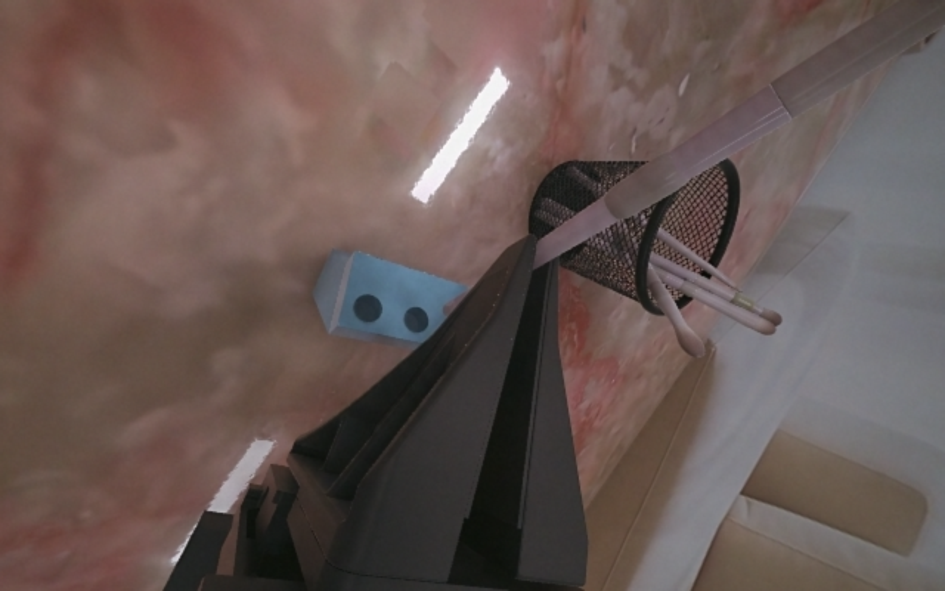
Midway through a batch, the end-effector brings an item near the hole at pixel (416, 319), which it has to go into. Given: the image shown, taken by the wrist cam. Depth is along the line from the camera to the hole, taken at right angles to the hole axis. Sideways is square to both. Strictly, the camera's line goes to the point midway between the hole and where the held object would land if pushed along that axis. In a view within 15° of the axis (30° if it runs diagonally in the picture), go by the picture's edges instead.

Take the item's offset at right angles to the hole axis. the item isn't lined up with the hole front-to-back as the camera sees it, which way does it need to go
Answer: forward, toward the camera
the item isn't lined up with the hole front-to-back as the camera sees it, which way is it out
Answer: back, away from the camera
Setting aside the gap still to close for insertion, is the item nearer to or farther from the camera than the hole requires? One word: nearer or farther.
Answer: farther
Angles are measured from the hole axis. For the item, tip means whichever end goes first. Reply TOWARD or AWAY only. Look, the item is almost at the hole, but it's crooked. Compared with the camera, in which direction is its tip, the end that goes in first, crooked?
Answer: TOWARD
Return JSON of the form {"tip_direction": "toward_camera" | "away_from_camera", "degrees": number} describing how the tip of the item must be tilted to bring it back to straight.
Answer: {"tip_direction": "away_from_camera", "degrees": 5}
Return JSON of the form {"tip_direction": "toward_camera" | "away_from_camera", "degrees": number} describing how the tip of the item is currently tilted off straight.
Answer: {"tip_direction": "toward_camera", "degrees": 5}
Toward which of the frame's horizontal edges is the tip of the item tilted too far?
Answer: Toward the bottom edge
